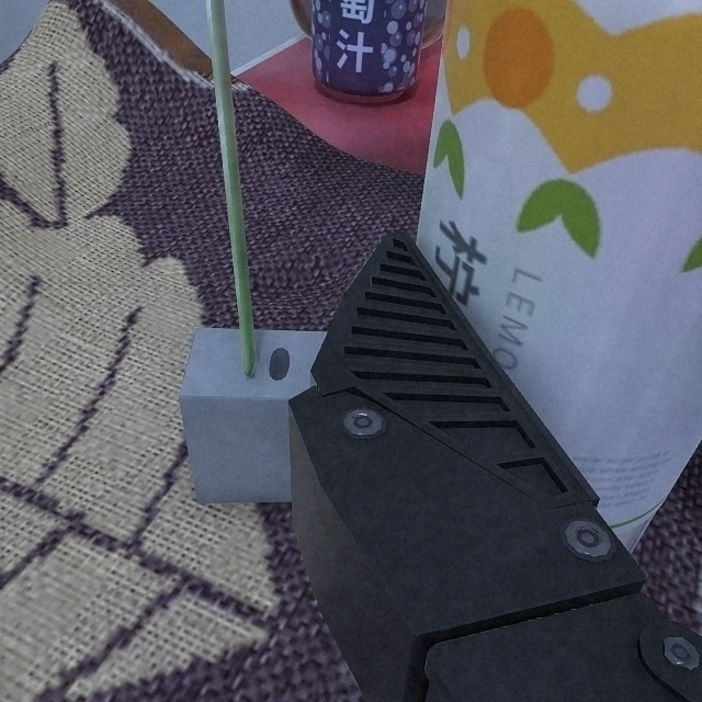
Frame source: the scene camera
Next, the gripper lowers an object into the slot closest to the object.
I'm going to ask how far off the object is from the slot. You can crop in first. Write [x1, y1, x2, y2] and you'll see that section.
[150, 230, 340, 420]
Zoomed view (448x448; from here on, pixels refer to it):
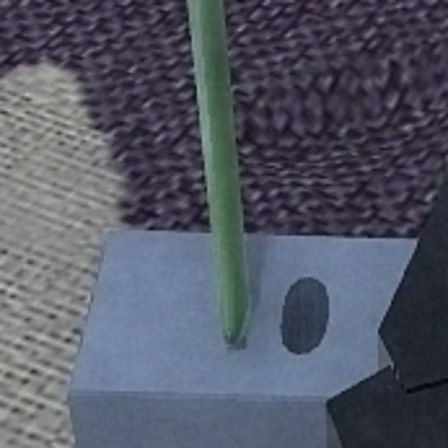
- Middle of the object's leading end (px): (237, 320)
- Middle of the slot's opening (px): (305, 314)
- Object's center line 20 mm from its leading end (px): (219, 130)
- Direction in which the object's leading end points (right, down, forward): [0.00, 0.85, 0.52]
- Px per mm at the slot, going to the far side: 7.1
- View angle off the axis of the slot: 46.4°
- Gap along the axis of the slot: 0.9 mm
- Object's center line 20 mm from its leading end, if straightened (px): (226, 153)
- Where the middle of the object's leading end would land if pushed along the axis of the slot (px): (237, 326)
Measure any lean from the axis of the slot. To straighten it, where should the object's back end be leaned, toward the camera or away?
It should be leaned toward the camera.
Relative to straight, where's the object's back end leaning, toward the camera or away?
It's leaning away from the camera.
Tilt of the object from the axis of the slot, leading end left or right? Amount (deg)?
Right, 1.8°
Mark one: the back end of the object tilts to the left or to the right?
left
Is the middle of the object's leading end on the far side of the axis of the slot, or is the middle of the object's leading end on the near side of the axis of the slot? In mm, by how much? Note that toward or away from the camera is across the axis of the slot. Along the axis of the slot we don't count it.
Near side, 1.2 mm
